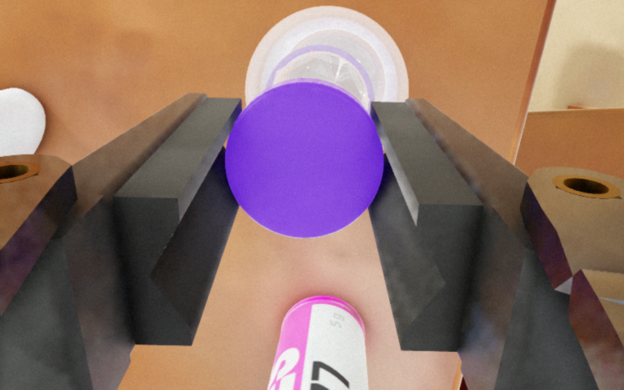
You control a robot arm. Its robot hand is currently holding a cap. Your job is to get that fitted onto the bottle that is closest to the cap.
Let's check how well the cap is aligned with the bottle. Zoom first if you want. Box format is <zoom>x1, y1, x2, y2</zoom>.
<zoom>200, 0, 490, 290</zoom>
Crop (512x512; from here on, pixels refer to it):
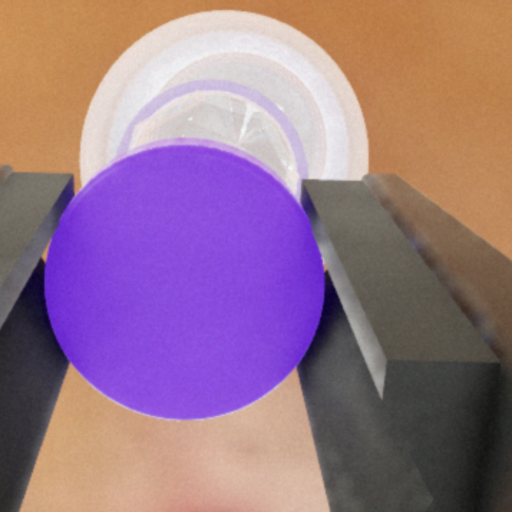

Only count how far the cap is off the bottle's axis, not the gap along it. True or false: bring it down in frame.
False

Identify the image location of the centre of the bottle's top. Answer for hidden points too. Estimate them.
[207, 185]

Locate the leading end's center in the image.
[186, 272]

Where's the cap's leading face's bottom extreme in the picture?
[186, 396]

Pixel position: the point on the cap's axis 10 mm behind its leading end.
[184, 287]

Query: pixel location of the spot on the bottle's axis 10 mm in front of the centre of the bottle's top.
[203, 190]

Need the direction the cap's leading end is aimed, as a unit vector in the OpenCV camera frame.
[0.00, -0.26, 0.97]

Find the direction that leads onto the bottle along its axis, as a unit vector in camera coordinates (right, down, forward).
[0.06, -0.25, 0.97]

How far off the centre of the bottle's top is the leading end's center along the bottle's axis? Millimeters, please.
Hard to tell when looking along the axis: roughly 19 to 33 mm. A look from the side would help.

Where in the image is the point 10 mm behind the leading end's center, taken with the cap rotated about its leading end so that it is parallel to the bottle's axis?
[179, 287]

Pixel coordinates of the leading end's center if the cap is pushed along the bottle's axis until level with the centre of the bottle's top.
[198, 244]

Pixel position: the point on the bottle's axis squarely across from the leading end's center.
[196, 199]
